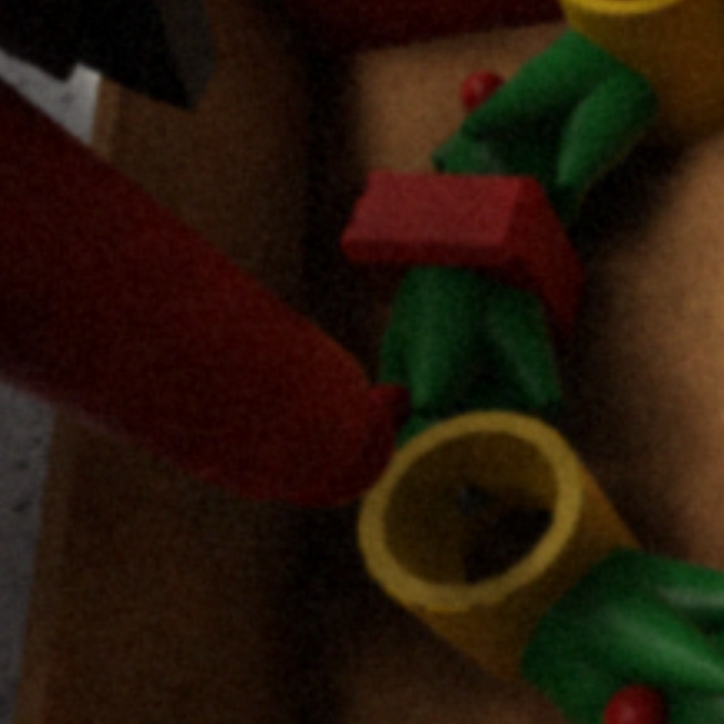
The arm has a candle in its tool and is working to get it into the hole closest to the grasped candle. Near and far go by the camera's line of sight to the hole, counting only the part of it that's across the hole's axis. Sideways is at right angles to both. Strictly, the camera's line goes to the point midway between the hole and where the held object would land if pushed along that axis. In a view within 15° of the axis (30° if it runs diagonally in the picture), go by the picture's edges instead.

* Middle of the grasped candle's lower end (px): (338,452)
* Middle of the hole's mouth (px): (471,505)
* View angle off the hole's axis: 34°
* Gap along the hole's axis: 13 mm
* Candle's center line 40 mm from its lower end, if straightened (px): (54,184)
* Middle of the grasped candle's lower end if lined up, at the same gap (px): (421,452)
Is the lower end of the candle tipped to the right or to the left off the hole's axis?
Right
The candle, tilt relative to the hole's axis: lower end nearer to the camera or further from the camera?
Further
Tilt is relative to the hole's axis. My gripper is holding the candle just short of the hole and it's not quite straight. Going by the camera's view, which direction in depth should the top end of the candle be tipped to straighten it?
Away from the camera
